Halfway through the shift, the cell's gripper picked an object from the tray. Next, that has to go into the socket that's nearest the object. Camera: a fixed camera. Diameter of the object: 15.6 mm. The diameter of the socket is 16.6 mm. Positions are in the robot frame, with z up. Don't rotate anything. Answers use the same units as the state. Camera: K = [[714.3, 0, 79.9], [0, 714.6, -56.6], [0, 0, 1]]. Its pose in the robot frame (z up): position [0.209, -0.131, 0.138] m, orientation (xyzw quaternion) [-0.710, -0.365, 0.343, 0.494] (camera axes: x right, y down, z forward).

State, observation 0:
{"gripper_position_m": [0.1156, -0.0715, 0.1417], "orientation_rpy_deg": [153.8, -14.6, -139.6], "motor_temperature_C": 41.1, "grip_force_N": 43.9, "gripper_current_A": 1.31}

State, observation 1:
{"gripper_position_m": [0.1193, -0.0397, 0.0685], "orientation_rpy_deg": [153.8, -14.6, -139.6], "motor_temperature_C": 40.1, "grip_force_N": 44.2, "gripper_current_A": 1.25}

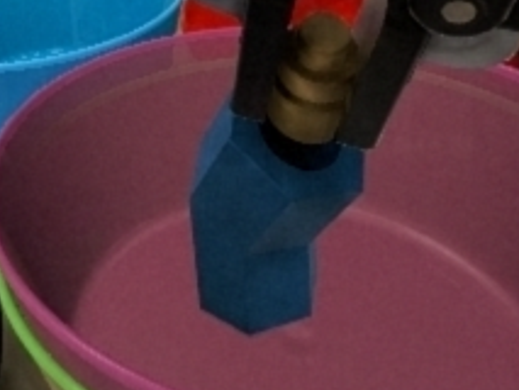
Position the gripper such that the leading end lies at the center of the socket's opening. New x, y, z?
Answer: [0.1183, -0.0407, 0.0636]
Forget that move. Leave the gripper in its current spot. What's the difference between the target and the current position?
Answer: [0.0000, 0.0000, 0.0000]
